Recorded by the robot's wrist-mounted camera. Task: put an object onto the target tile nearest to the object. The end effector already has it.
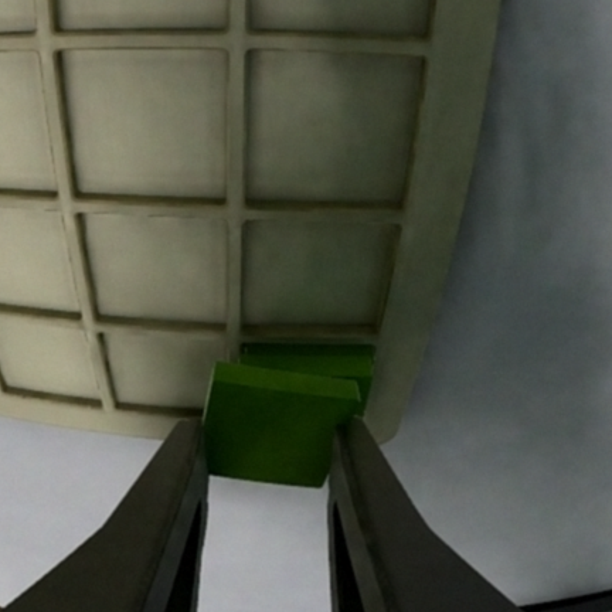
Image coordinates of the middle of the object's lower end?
(272, 420)
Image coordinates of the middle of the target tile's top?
(301, 416)
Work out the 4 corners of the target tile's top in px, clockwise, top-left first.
(236, 374), (374, 375), (355, 450), (237, 448)
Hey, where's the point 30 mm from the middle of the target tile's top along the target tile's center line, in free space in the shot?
(303, 553)
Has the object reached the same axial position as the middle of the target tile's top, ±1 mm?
no
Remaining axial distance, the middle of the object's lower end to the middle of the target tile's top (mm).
5.3 mm
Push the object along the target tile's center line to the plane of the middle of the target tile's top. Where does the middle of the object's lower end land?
(272, 398)
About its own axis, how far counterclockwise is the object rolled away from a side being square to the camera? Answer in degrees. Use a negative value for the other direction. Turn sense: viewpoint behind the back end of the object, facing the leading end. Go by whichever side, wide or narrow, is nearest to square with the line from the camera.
-12
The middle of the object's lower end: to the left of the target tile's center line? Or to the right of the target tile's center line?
left
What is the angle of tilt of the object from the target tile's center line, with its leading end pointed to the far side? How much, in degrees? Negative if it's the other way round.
9
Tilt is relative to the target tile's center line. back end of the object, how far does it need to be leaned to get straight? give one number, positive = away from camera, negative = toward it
+9°
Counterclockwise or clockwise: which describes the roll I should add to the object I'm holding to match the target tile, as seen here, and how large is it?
Counterclockwise, 10°.
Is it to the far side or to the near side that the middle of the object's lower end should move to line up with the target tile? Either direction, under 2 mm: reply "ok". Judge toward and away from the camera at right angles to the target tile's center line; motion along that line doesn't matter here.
far side
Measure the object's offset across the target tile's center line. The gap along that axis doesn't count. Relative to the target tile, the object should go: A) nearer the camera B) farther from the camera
B
